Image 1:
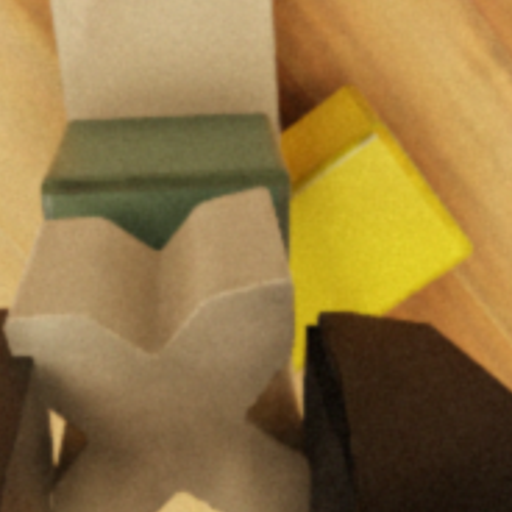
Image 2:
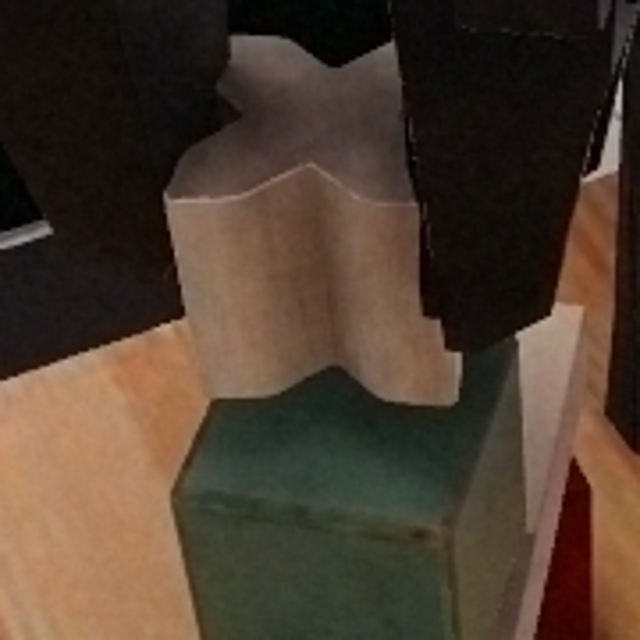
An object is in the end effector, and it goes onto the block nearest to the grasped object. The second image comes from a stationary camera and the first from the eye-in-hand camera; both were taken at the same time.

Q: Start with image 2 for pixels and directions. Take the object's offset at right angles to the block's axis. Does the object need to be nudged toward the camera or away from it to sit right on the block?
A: Toward it
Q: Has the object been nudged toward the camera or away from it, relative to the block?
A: Away from it
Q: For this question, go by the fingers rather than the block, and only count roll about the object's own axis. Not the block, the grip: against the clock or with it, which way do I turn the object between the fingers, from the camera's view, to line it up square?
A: with
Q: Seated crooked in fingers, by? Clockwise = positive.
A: -7.1°
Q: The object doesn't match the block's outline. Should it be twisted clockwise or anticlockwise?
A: clockwise
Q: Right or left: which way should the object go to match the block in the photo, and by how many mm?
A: Left, 1.2 mm
